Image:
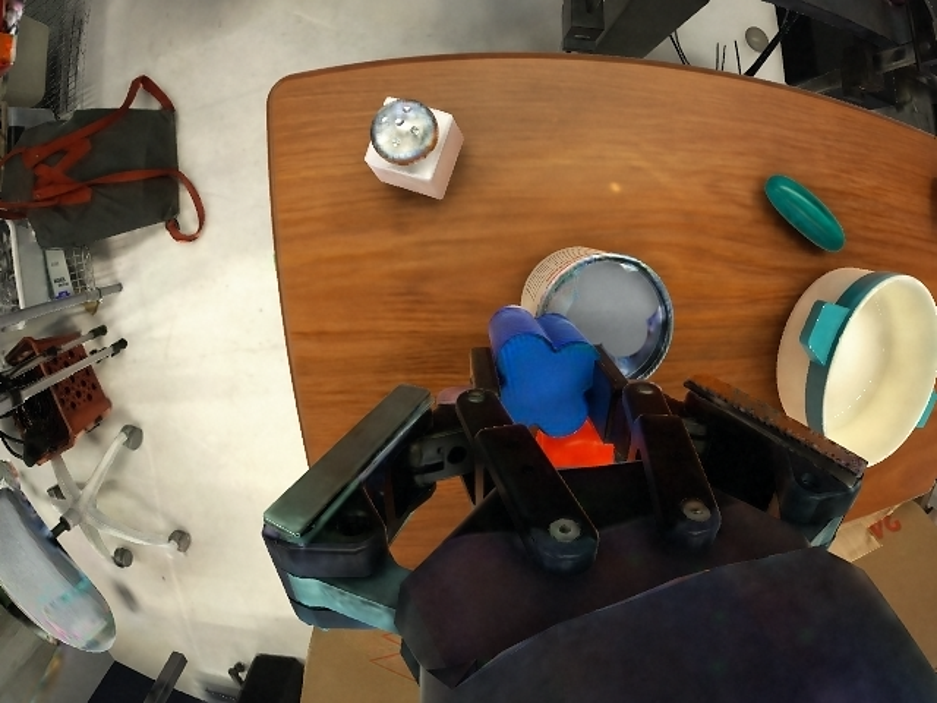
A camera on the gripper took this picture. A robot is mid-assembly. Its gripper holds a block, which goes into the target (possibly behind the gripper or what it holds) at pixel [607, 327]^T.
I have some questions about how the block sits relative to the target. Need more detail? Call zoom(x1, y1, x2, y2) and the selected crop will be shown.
zoom(270, 150, 740, 620)
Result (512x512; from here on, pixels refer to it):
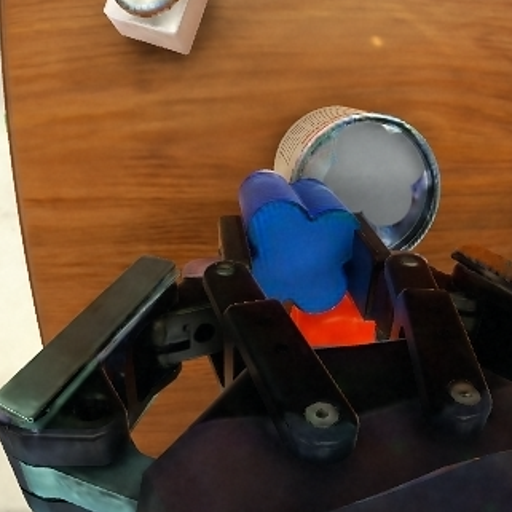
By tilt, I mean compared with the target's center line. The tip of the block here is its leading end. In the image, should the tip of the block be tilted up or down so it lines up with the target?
down
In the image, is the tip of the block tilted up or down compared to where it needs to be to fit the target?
up
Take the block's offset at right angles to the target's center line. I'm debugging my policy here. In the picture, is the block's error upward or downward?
Downward
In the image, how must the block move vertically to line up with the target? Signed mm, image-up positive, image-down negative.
+9.8 mm
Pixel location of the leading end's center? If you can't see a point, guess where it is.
(280, 219)
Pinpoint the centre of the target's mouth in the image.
(368, 193)
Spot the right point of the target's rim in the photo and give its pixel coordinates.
(433, 194)
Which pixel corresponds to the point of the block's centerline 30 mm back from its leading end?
(295, 248)
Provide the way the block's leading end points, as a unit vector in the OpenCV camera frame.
[-0.04, -0.32, 0.95]
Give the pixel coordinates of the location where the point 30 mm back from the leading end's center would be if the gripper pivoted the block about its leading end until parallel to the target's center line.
(292, 243)
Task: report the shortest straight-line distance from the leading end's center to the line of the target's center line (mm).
36.8 mm
